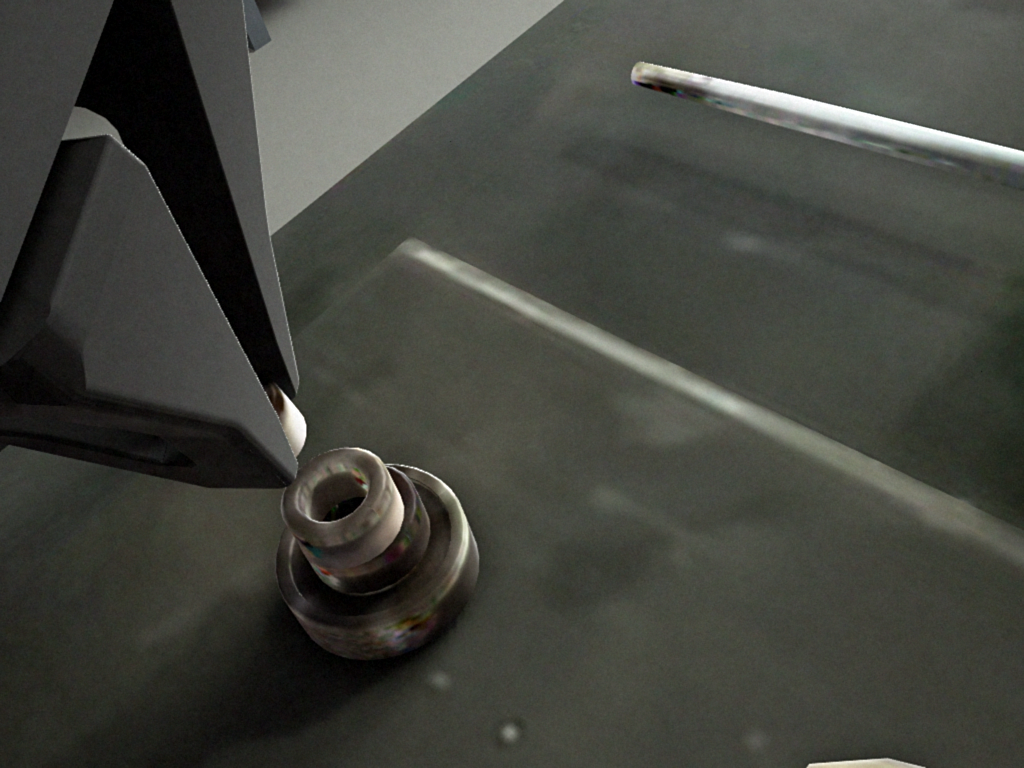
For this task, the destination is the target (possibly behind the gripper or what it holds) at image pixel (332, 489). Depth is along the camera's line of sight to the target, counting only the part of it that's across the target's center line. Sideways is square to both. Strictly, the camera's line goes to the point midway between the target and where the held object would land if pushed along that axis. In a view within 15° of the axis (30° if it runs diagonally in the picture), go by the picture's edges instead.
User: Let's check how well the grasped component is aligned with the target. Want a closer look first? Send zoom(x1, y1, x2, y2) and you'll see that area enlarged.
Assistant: zoom(70, 280, 440, 650)
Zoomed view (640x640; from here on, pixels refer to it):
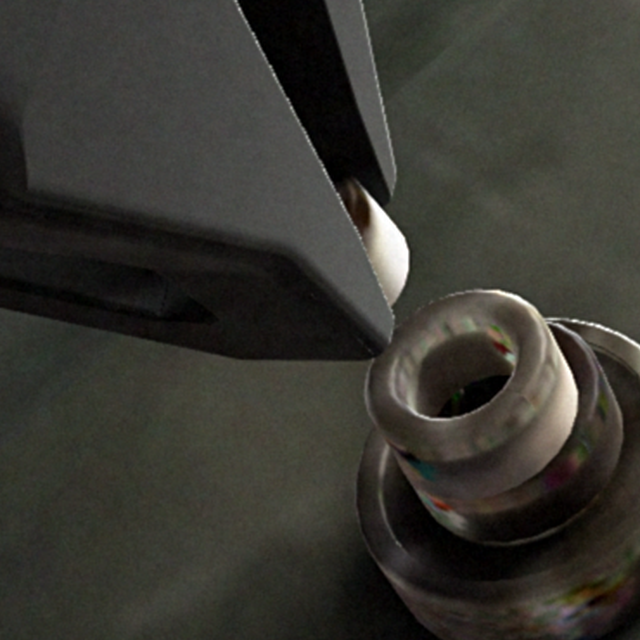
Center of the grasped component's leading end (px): [347, 277]
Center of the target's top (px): [453, 362]
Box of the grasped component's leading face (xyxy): [282, 215, 412, 341]
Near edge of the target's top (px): [493, 427]
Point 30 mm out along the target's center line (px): [313, 116]
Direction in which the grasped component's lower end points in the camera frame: [0.22, 0.45, 0.87]
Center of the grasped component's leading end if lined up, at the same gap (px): [431, 322]
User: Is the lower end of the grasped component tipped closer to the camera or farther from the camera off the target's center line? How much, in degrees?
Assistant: 11 degrees farther
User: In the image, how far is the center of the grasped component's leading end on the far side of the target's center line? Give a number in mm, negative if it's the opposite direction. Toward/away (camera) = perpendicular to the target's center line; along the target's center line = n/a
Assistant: 9.1
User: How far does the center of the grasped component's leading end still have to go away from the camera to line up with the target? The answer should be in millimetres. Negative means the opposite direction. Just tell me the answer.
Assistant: -9.1
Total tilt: 14 degrees
